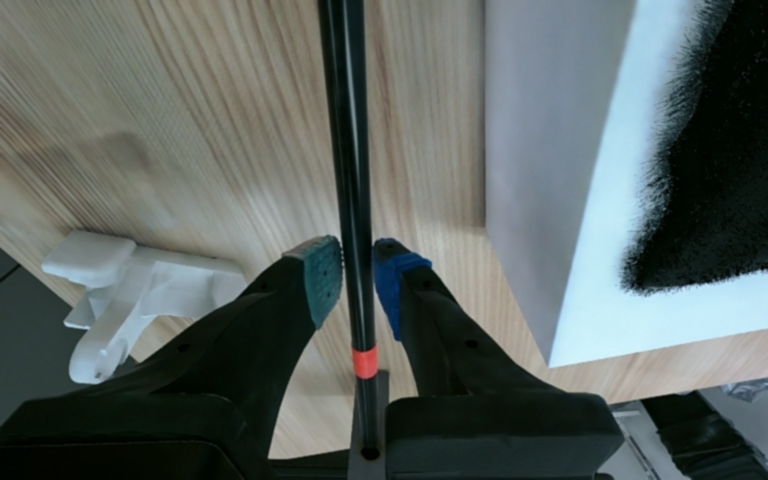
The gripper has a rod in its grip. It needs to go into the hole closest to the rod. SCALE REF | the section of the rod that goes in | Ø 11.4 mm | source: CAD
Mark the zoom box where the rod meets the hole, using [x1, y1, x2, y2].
[320, 380, 420, 480]
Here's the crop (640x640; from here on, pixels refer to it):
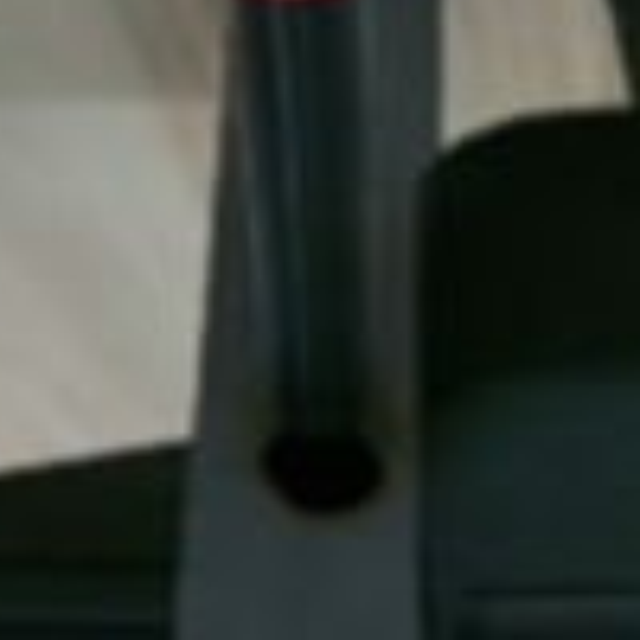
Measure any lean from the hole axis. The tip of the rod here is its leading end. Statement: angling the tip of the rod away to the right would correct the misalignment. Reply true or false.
false
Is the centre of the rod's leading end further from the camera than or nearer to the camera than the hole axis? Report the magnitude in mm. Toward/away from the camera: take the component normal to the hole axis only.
Further, 3.7 mm
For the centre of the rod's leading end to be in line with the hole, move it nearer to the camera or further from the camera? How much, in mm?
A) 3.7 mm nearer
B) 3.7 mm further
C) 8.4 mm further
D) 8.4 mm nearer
A
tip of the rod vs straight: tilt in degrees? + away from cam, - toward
-2°
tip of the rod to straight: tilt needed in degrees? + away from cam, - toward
+2°
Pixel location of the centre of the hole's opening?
(326, 433)
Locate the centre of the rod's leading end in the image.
(324, 381)
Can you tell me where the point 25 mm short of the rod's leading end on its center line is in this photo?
(316, 259)
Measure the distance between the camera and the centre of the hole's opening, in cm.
24.7 cm
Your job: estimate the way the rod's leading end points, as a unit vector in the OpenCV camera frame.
[0.01, 0.82, 0.57]
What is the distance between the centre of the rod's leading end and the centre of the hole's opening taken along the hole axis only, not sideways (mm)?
2.4 mm
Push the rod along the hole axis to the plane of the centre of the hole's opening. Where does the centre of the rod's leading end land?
(323, 391)
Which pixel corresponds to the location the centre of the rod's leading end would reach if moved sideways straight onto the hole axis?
(327, 423)
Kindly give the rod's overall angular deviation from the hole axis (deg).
5°
